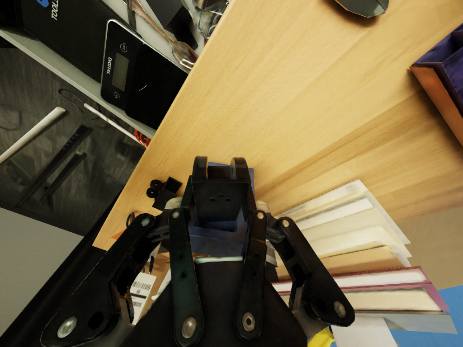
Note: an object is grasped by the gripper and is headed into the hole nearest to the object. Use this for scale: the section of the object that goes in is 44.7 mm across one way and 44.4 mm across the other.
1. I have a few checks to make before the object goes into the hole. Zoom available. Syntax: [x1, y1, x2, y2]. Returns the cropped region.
[150, 140, 310, 300]
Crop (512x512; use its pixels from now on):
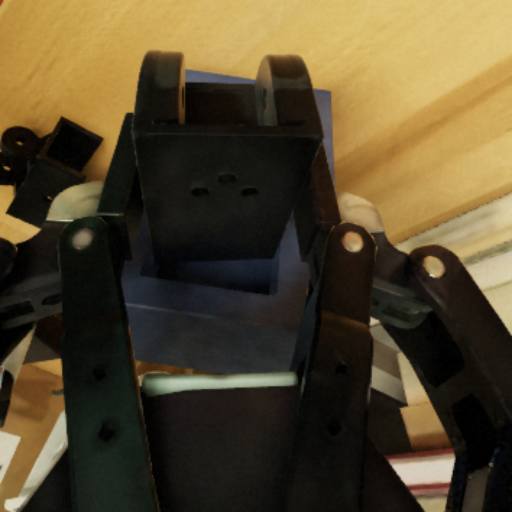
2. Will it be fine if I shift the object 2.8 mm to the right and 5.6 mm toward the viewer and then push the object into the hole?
No. Tilt the object's rear end 10 degrees away from the viewer, pivoting on its leading end. Roll it 11 degrees clockwise, as seen from its rear end. Then make that move, and guide it straight in.
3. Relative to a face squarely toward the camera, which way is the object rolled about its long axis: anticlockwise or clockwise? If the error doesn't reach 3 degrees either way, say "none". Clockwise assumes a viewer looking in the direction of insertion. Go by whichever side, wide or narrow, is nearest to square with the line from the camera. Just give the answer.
Anticlockwise
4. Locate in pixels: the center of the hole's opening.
(219, 227)
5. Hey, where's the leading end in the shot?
(214, 207)
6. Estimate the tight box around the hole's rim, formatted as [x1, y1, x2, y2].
[139, 172, 284, 296]
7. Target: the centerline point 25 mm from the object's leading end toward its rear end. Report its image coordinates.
(217, 174)
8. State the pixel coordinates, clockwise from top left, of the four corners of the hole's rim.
(173, 172), (284, 189), (276, 296), (139, 275)
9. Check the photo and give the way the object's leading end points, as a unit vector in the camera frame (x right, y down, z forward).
[-0.13, 0.64, 0.76]
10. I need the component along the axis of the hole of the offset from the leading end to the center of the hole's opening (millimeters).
5.6
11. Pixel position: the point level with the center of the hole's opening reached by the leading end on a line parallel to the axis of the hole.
(213, 215)
